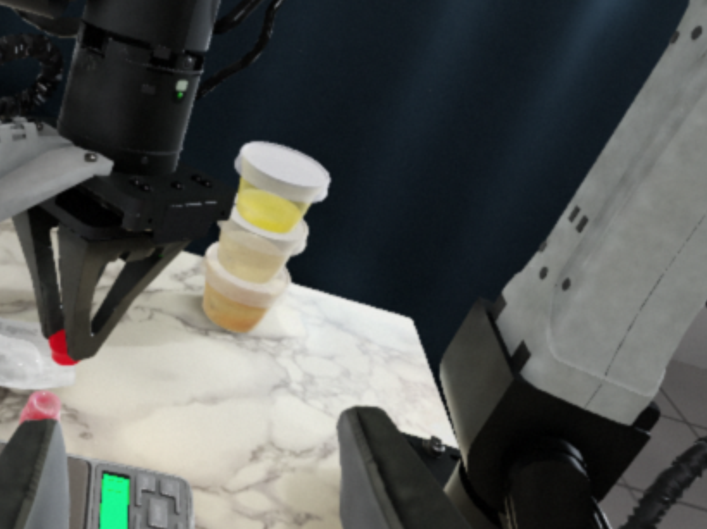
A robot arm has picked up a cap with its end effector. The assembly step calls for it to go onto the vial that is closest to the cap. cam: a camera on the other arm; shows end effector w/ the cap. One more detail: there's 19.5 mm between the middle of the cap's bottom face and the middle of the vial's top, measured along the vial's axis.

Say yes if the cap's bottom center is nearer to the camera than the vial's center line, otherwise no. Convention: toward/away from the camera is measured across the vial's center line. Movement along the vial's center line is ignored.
no
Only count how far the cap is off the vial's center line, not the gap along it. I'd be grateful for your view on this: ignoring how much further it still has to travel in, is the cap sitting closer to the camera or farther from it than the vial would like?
farther
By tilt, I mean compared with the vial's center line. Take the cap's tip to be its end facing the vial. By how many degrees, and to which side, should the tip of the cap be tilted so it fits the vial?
13° to the left
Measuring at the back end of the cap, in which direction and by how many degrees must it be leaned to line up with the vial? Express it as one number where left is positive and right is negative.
-13°
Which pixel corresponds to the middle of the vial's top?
(45, 401)
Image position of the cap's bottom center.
(67, 354)
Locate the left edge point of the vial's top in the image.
(29, 397)
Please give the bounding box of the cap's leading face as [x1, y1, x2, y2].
[51, 343, 84, 366]
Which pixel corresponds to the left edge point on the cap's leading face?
(51, 353)
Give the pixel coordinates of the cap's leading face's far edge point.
(70, 343)
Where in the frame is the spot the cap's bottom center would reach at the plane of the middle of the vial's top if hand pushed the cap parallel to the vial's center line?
(58, 385)
